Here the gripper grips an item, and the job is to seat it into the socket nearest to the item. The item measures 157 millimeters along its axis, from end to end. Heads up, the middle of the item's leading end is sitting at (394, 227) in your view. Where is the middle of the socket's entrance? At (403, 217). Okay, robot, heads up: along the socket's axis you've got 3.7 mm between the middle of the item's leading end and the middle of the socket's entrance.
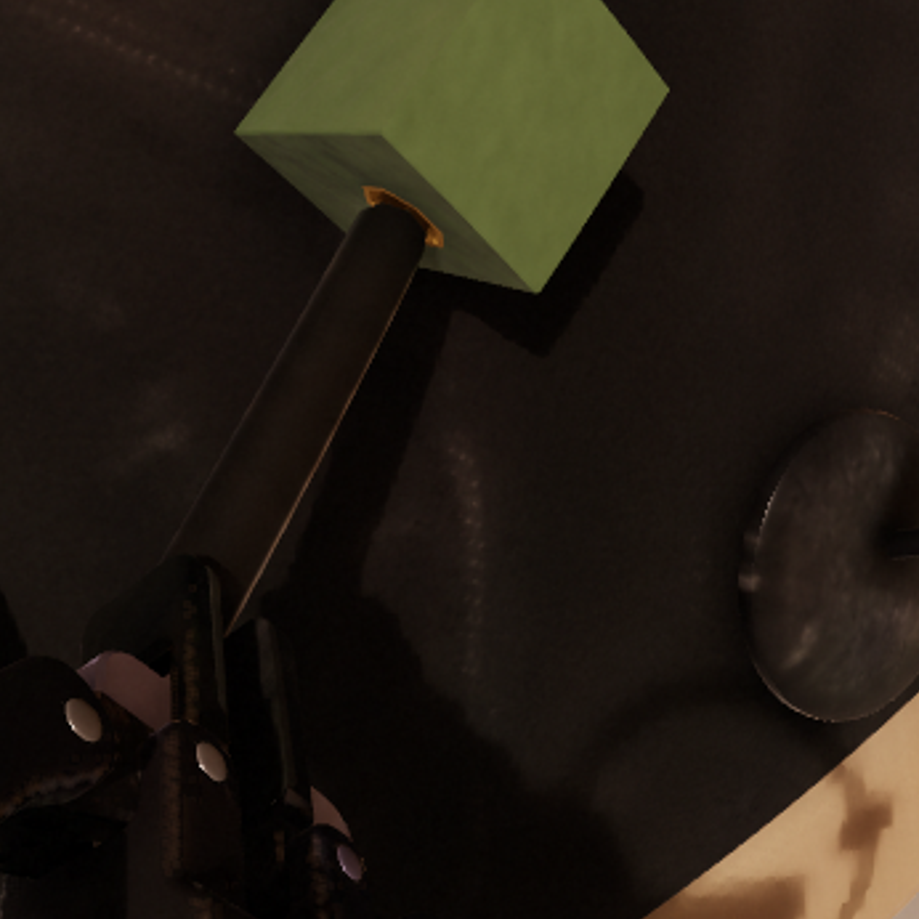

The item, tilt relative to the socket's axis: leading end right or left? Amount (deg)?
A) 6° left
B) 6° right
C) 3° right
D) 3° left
A

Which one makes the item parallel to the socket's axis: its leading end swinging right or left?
right

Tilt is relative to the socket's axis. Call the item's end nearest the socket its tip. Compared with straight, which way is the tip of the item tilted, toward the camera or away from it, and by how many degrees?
Away from the camera, 26°

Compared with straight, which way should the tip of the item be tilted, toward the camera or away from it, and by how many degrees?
Toward the camera, 26°
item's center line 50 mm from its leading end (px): (287, 428)
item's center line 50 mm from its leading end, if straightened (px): (242, 438)
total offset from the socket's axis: 3 mm
